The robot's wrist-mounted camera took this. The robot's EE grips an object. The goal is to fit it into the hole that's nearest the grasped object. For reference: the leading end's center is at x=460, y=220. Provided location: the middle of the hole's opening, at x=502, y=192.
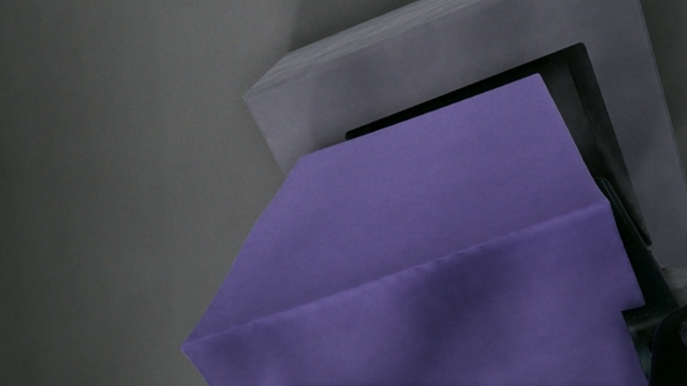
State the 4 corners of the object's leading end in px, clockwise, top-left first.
x=298, y=156, x=543, y=69, x=614, y=282, x=392, y=342
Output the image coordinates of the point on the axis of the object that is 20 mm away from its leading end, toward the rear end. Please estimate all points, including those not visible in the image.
x=459, y=267
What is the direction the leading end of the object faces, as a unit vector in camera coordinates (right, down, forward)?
[0.07, -0.34, 0.94]
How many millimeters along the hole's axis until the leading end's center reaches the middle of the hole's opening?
7.7 mm
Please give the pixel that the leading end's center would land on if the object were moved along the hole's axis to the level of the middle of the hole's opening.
x=457, y=206
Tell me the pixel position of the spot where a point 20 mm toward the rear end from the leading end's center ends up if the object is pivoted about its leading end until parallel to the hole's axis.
x=467, y=267
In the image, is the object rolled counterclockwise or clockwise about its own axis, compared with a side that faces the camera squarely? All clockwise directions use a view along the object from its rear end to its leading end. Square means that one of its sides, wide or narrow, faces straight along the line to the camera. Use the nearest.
counterclockwise
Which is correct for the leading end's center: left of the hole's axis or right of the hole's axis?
left
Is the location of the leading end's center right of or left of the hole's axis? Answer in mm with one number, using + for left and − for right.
11.9
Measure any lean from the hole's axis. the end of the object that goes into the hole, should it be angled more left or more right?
left
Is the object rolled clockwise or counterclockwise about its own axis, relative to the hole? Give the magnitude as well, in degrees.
0 deg
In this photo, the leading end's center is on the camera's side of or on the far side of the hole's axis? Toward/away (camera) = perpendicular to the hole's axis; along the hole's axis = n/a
far side
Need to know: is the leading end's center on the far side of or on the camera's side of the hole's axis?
far side
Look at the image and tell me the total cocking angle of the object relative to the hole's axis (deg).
5
